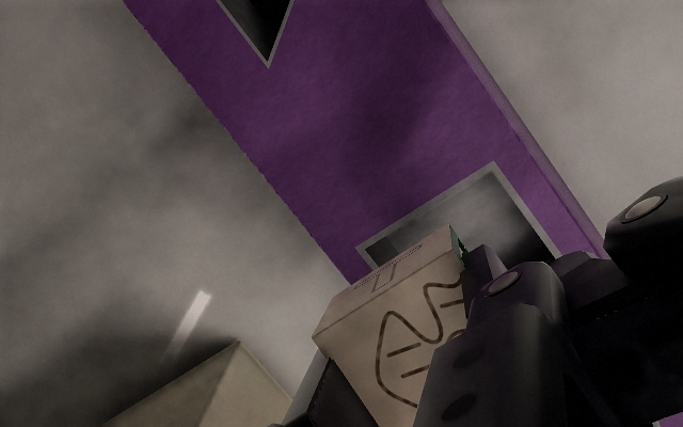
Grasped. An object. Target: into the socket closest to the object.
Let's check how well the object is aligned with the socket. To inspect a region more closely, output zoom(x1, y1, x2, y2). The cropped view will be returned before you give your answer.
zoom(150, 7, 570, 427)
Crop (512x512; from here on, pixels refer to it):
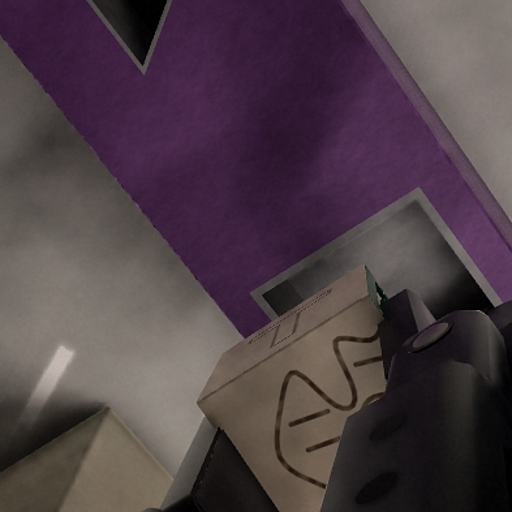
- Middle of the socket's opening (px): (387, 316)
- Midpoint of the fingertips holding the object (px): (341, 407)
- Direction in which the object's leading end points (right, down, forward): [0.14, -0.15, 0.98]
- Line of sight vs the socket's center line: 27 degrees
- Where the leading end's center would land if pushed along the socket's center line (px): (342, 327)
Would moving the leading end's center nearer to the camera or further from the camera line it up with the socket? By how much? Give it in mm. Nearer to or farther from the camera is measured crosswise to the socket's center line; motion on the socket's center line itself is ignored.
Nearer, 3.0 mm
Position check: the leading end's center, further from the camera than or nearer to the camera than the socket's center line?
Further
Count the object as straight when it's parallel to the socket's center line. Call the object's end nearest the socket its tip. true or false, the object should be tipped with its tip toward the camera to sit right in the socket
true
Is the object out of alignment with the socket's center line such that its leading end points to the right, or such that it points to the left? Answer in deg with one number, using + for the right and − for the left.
-1
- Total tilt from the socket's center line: 14 degrees
